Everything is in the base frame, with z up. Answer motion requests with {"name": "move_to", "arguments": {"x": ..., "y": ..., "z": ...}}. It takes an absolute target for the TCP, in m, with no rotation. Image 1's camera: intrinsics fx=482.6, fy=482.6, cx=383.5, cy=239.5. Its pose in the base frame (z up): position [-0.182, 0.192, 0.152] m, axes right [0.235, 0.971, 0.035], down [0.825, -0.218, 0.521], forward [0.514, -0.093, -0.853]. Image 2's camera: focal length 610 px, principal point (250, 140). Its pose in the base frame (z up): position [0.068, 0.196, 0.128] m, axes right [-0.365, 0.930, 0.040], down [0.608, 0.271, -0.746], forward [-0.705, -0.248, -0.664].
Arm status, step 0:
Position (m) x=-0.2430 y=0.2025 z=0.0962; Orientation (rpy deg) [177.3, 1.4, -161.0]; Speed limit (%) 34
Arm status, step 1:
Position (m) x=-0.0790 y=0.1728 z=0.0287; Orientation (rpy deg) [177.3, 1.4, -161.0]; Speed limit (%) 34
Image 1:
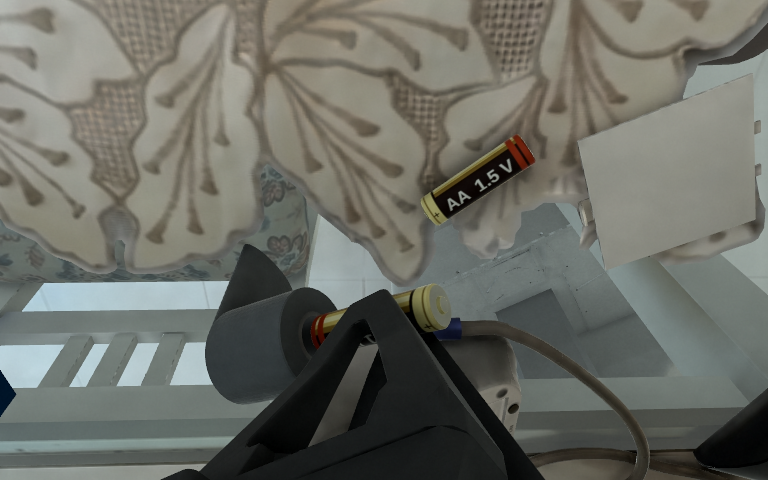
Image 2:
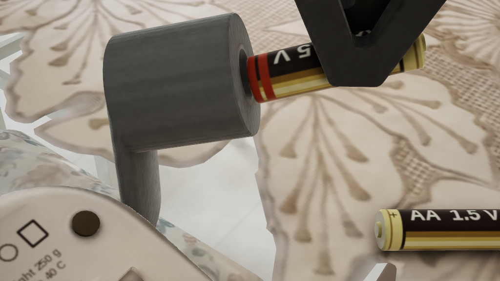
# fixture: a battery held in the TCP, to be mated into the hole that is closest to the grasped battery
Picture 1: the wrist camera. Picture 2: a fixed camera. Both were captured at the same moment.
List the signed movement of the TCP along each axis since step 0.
x=0.1640 y=-0.0297 z=-0.0675

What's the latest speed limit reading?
34%

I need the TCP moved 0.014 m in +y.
{"name": "move_to", "arguments": {"x": -0.0790, "y": 0.1868, "z": 0.0287}}
